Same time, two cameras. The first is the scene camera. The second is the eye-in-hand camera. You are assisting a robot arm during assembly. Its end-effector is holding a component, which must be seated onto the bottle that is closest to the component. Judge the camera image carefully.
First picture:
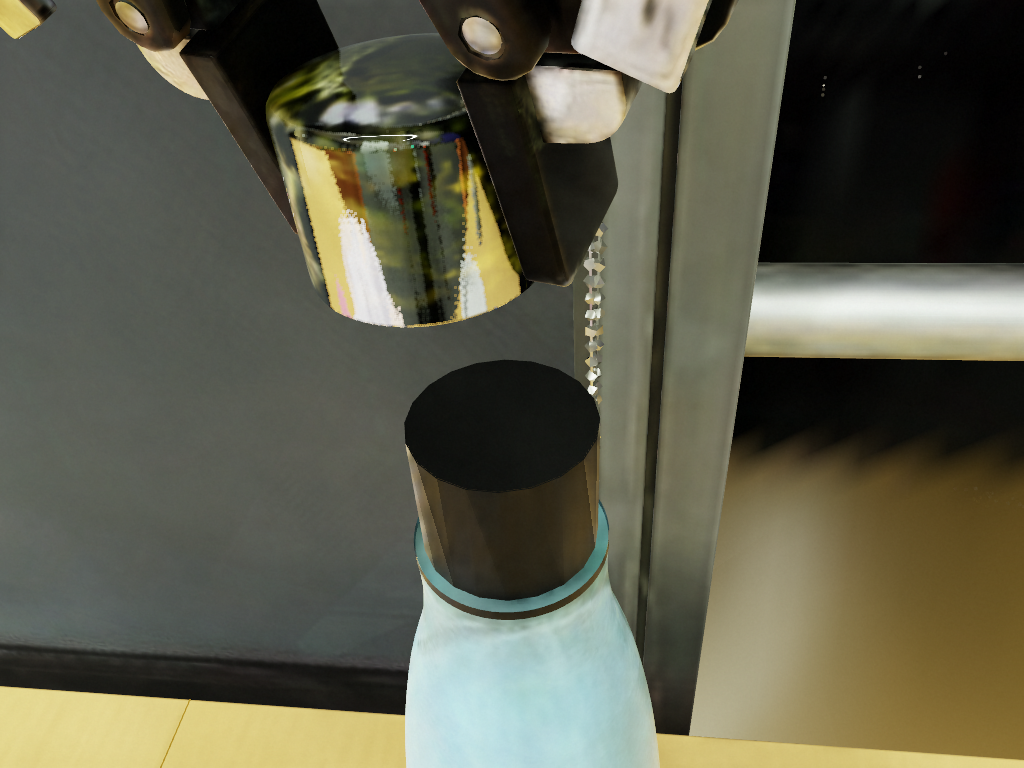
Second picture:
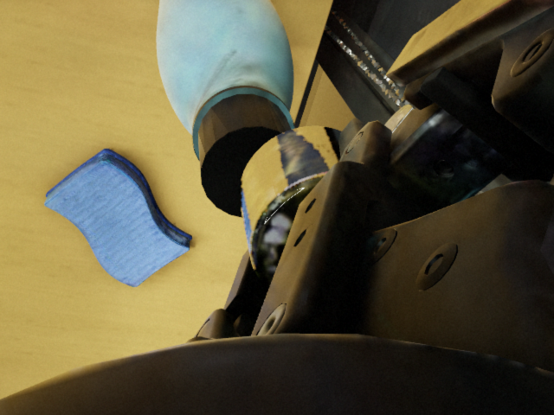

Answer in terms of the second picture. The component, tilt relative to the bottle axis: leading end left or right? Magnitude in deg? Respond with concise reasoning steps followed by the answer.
Leading end at (307, 190)
10 mm back along its center line: (315, 207)
If it were straight, that would be at (315, 208)
The difference has a component of 0.0 px right
At about 3.76 px/mm, that's 0.0 / 3.76 = 0.0 mm
Its tail end leans asin(0.0 / 10) = 0° that way
So: 0 degrees

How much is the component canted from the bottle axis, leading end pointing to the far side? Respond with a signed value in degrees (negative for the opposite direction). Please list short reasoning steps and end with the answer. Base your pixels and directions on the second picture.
Leading end at (307, 190)
10 mm back along its center line: (315, 207)
If it were straight, that would be at (315, 208)
The difference has a component of 0.4 px to the near side
At about 3.13 px/mm, that's 0.4 / 3.13 = 0.1 mm
Its tail end leans asin(0.1 / 10) = 1° that way, so its leading end points to the far side
So: 1

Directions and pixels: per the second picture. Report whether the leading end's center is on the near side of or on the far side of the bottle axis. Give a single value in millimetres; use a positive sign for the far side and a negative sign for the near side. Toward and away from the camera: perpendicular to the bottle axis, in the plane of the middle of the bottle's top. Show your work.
The second picture: leading end at (307, 190), bottle at (253, 174)
The first picture: leading end at (431, 258), bottle at (501, 419)
Let g be the gap along the axis, d the offset away from the second picture's camera, and s the offset to the right in the second picture
s ≈ 14.2 mm
In the second picture it looks 7.8 mm out along the axis: 0.48 g + 0.87 d - 0.07 s = 7.8
In the first picture it looks 27.1 mm out along the axis: 0.74 g + 0.24 d + 0.62 s = 27.1
Solving: g = 26.1 mm, d = -4.3 mm
So: -4.3

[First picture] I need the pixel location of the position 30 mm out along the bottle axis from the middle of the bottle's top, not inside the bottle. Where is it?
(487, 270)

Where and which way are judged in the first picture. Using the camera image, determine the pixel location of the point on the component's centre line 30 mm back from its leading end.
(402, 74)

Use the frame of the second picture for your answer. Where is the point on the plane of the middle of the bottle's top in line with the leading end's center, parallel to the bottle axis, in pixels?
(292, 150)

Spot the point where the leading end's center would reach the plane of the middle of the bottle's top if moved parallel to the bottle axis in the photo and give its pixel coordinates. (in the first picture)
(448, 380)

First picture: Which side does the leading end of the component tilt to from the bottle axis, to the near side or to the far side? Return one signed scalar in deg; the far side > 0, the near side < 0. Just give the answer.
0
